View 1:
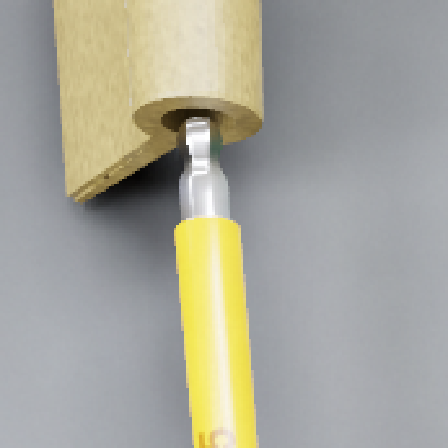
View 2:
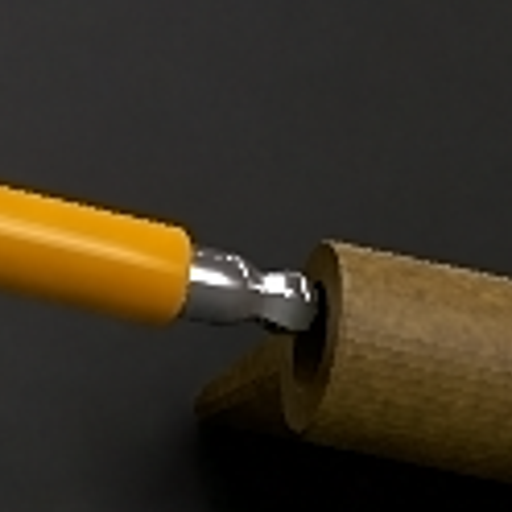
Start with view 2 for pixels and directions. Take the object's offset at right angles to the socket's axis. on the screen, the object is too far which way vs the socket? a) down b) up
b

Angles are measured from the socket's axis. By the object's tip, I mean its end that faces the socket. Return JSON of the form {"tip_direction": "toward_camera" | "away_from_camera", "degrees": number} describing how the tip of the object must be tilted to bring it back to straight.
{"tip_direction": "toward_camera", "degrees": 5}

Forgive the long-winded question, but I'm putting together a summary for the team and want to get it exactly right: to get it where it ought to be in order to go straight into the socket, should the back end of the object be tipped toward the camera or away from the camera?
Away

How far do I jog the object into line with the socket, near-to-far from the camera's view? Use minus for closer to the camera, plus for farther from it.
+2 mm
